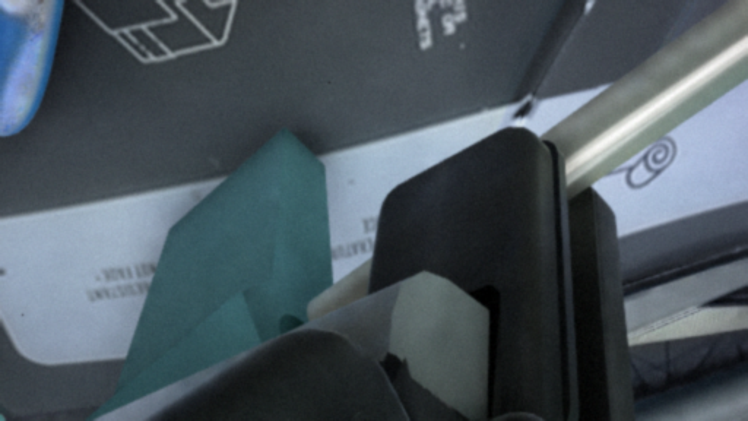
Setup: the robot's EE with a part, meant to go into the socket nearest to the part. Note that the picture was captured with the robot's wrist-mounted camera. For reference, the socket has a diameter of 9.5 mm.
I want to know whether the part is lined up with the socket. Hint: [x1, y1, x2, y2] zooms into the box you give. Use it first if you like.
[260, 271, 410, 421]
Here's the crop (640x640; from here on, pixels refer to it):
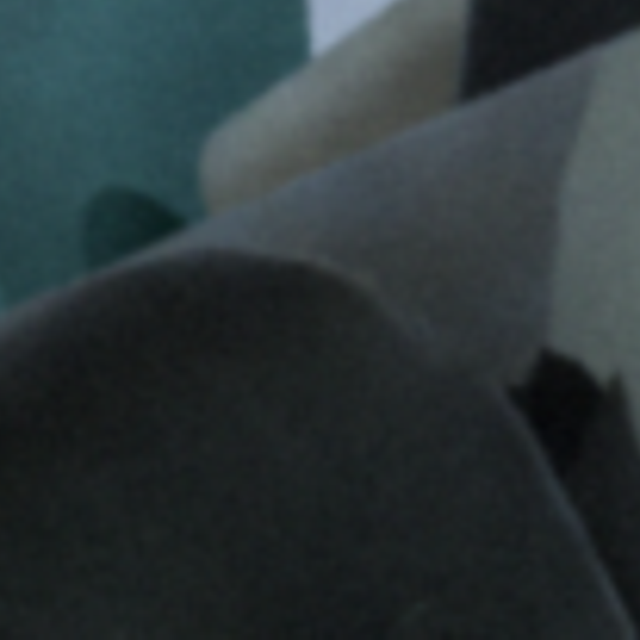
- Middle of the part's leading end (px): (271, 250)
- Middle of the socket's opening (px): (191, 316)
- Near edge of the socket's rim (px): (138, 358)
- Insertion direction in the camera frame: [-0.75, 0.61, 0.26]
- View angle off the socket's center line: 66°
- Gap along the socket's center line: 3.2 mm
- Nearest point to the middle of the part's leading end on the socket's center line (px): (269, 255)
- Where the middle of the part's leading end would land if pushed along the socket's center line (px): (194, 311)

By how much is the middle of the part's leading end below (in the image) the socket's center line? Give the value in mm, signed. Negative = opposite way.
-0.1

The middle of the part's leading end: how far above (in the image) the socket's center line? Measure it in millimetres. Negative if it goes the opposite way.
0.1

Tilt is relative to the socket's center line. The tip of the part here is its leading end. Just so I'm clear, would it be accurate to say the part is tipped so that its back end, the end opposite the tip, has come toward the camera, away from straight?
Yes

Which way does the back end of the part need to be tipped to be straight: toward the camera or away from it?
The back end needs to be tipped away from the camera.

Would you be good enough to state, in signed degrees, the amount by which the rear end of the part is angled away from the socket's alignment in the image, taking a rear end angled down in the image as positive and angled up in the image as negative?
+3°

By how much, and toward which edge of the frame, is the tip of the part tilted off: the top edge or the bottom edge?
3° toward the top edge
